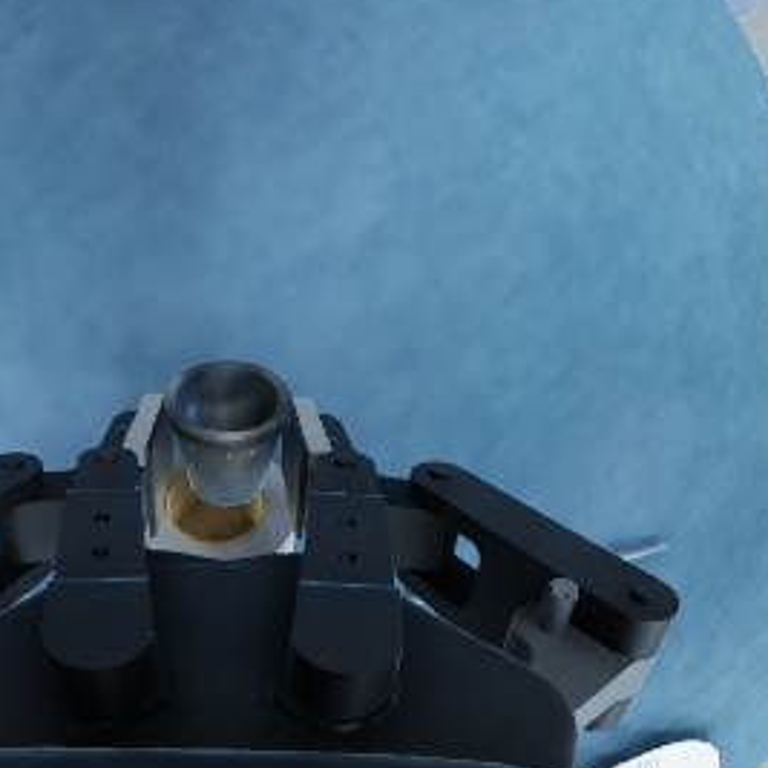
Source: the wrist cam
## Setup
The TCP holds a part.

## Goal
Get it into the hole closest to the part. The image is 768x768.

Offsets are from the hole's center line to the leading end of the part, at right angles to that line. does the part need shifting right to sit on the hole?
no

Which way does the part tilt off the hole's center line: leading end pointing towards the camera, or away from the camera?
Towards

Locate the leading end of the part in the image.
x=227, y=481

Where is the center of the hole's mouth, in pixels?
x=214, y=503

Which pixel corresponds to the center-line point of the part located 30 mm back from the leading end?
x=228, y=400

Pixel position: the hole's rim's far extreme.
x=214, y=467

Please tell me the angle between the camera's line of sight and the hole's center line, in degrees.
37°

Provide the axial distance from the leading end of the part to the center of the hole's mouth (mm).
10.6 mm

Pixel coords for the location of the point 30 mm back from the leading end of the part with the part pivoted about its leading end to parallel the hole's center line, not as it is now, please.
x=228, y=405

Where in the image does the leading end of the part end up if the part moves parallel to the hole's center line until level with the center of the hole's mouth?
x=226, y=503
